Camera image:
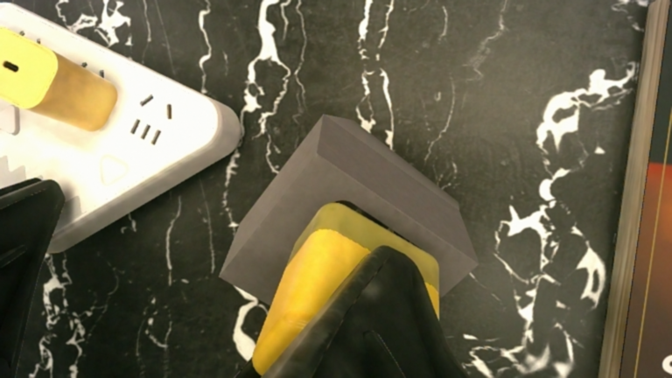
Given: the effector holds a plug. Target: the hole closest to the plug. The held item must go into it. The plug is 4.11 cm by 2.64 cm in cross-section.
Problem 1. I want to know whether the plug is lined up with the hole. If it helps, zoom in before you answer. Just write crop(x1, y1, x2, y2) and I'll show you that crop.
crop(210, 38, 550, 378)
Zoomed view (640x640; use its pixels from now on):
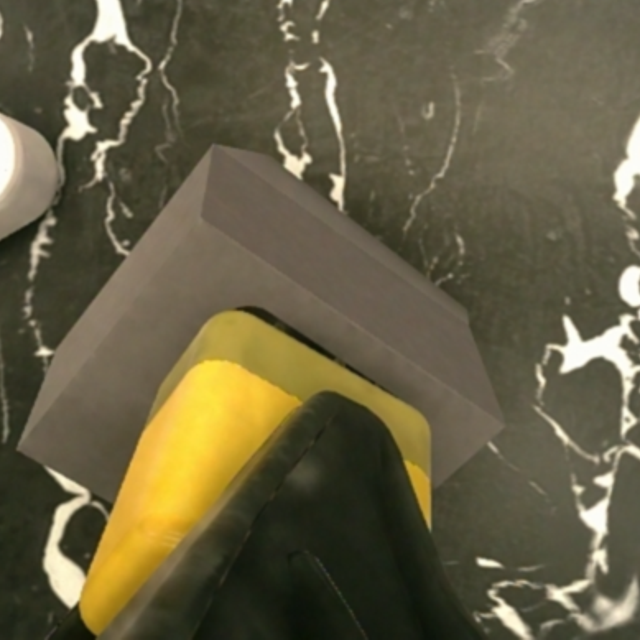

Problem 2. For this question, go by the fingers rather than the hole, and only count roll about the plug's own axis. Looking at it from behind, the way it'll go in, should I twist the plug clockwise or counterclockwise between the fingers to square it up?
clockwise

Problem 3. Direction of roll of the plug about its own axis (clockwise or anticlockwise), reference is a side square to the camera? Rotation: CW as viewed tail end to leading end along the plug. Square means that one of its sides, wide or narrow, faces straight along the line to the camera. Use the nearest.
clockwise

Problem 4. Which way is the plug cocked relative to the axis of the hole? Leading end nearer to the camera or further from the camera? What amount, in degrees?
5.0 deg nearer

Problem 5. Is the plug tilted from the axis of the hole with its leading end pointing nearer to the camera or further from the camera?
nearer

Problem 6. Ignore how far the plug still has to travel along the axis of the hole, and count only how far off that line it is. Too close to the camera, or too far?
Too close.

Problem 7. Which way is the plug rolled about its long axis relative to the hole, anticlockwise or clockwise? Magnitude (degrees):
6.1 deg anticlockwise

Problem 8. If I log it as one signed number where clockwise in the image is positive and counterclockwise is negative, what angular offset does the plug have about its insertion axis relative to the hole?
-6.1°

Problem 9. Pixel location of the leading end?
[304, 347]

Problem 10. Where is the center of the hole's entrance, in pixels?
[287, 401]

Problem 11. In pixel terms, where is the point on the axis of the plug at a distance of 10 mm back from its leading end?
[297, 383]

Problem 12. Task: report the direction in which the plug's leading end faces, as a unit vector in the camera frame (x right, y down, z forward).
[0.18, -0.55, 0.81]

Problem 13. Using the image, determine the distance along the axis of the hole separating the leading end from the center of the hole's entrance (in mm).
4

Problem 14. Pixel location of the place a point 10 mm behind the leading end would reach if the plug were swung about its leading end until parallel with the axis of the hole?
[306, 379]

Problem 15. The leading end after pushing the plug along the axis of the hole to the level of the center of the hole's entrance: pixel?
[304, 334]
